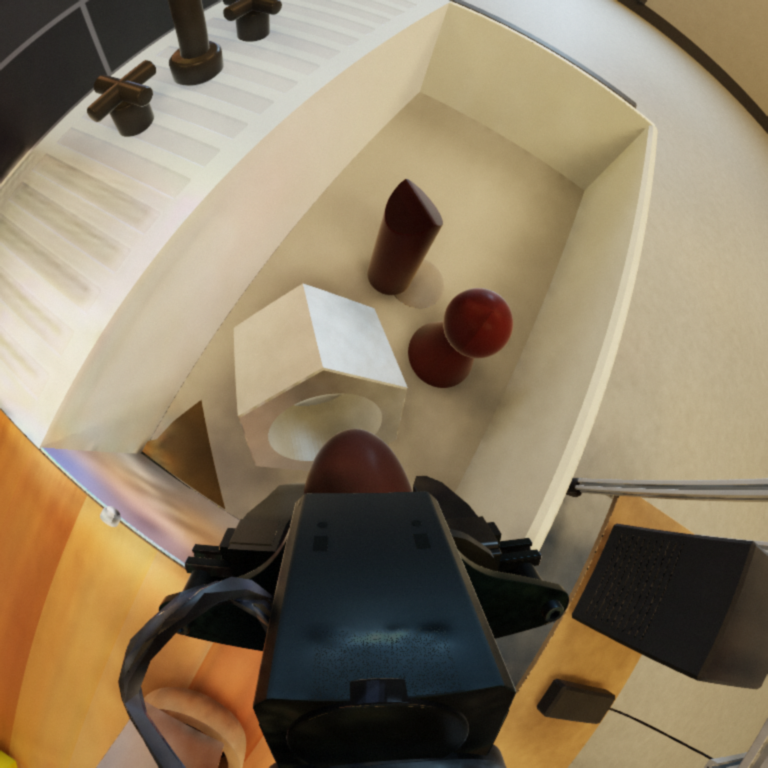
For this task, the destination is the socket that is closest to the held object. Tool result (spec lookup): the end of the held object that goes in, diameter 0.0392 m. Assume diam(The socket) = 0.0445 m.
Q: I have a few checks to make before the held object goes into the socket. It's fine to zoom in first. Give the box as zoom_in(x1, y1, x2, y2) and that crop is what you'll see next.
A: zoom_in(230, 250, 500, 520)
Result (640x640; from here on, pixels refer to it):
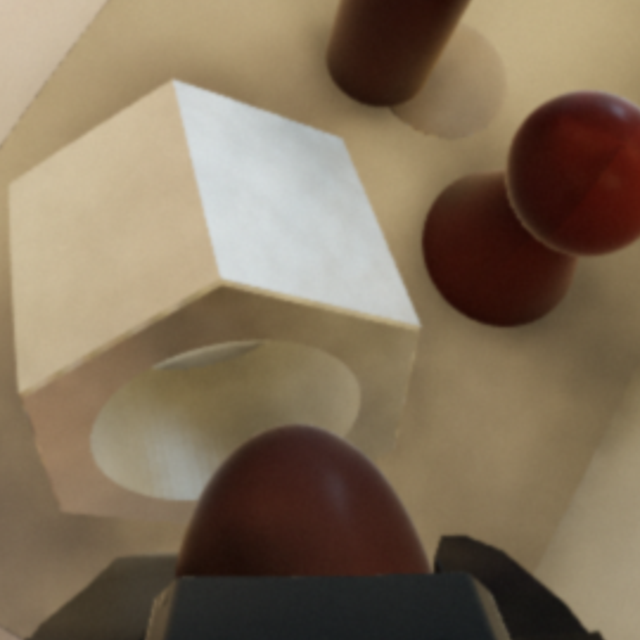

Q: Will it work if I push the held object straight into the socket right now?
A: No. Tilt the held object's tail end 11 degrees right and 16 degrees closer to the camera, pivoting on its leading end. Shift the held object 0.94 cm left and 0.70 cm farther from the camera. Then guide it straight in.
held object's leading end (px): (288, 426)
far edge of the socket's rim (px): (247, 492)
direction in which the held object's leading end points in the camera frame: [-0.10, -0.92, 0.37]
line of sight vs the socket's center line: 57 degrees
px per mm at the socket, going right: 6.2
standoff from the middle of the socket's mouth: 0.69 cm
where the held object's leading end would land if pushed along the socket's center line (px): (278, 390)
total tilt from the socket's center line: 19 degrees
